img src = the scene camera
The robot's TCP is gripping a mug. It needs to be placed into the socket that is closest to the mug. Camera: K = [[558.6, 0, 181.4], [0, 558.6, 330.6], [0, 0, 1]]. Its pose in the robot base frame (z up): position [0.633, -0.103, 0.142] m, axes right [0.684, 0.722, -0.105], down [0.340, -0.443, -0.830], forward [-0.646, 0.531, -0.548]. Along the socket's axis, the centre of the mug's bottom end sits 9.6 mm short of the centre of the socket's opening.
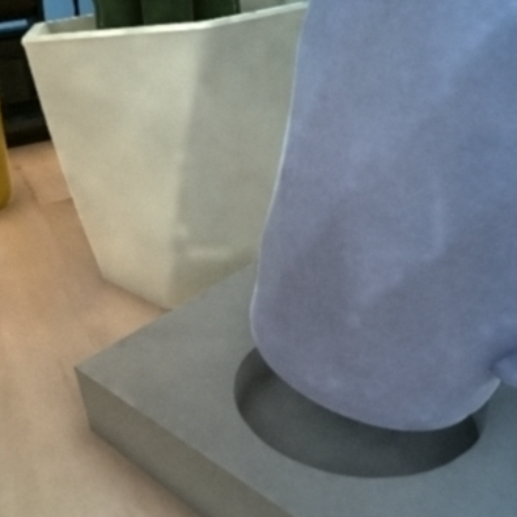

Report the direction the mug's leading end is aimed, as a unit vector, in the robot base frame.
[-0.21, -0.17, -0.96]

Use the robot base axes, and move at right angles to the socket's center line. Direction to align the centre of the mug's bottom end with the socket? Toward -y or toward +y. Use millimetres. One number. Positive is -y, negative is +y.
6

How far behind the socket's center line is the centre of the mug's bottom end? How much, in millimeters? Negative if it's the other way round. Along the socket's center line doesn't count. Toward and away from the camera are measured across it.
6

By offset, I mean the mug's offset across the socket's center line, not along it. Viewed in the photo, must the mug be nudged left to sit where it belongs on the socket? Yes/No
Yes

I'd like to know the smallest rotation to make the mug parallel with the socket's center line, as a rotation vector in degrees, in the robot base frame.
[10, -12, 0]

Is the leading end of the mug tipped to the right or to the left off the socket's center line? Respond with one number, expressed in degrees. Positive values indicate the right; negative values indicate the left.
-15.6
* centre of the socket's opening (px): (353,385)
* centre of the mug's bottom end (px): (361,347)
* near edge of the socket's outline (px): (345,475)
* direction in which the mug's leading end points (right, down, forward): [-0.17, 0.80, 0.57]
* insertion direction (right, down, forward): [0.11, 0.83, 0.55]
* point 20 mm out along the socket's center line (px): (358,329)
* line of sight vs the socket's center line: 51.0°
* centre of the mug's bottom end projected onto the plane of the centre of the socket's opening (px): (359,372)
